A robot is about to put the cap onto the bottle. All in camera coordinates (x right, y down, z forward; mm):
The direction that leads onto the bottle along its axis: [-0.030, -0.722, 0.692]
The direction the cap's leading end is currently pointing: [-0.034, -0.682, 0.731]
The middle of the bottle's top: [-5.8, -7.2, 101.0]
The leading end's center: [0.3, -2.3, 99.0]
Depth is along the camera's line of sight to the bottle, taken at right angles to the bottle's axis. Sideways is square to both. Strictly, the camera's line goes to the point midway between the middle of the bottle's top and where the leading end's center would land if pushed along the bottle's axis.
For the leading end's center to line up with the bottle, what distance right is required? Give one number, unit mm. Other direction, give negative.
-6.0

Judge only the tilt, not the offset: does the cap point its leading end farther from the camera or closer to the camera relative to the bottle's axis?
farther

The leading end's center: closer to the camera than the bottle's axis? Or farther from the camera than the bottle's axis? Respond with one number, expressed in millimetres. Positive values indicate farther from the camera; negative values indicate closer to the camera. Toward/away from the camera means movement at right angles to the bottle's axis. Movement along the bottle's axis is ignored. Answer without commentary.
1.9
